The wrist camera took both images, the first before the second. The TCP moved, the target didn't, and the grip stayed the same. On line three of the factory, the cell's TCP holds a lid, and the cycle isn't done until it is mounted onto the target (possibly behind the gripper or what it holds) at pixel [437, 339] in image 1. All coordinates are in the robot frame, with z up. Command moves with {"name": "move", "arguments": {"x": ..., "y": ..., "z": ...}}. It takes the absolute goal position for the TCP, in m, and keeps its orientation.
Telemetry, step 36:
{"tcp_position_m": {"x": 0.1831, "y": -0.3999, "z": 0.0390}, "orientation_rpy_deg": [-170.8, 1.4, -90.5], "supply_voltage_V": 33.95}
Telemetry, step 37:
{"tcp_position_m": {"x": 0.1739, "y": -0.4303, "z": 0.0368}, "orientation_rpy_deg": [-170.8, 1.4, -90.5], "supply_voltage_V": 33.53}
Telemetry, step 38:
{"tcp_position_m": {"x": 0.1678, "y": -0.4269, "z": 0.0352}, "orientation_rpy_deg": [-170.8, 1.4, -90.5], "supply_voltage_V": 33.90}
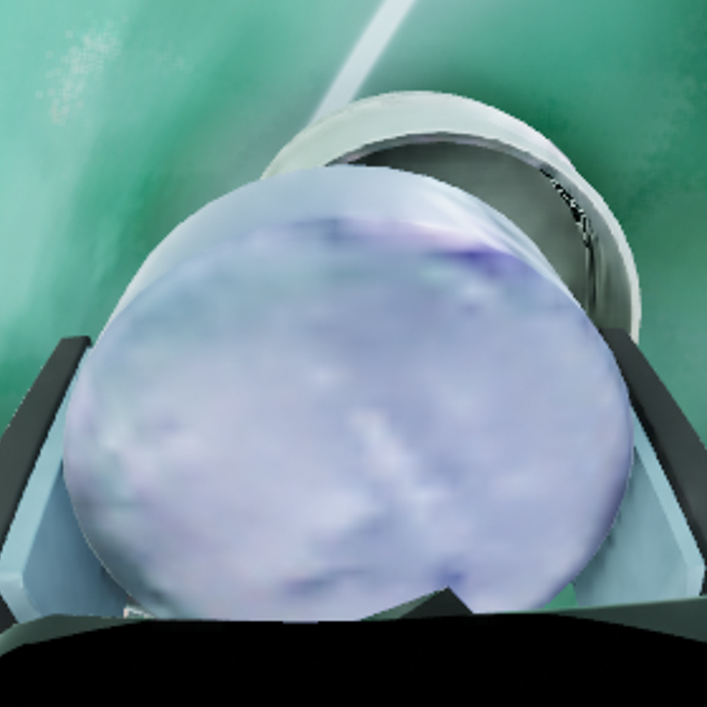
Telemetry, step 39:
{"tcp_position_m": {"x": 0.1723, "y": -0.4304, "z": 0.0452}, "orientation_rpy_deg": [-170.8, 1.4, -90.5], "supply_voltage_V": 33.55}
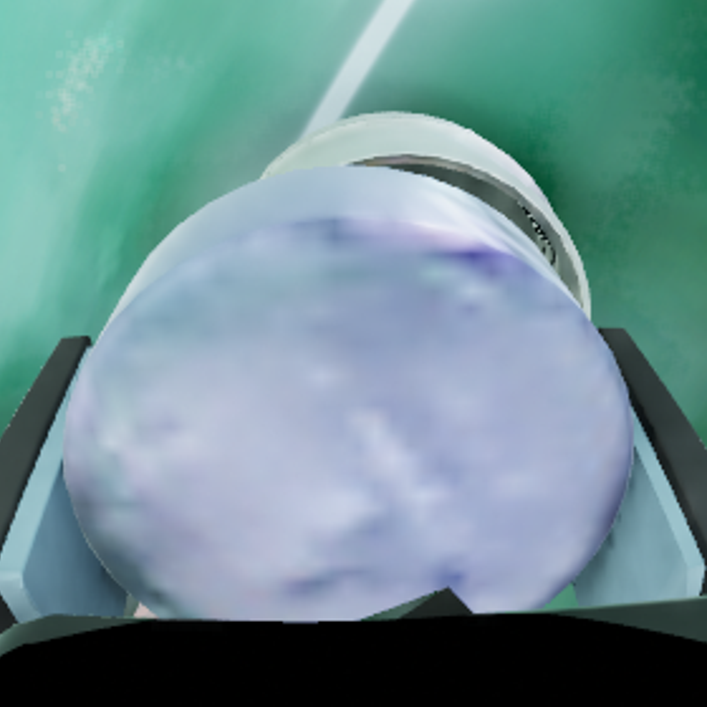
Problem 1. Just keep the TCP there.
{"name": "move", "arguments": {"x": 0.1723, "y": -0.4304, "z": 0.0452}}

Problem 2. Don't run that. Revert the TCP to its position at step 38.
{"name": "move", "arguments": {"x": 0.1678, "y": -0.4269, "z": 0.0352}}
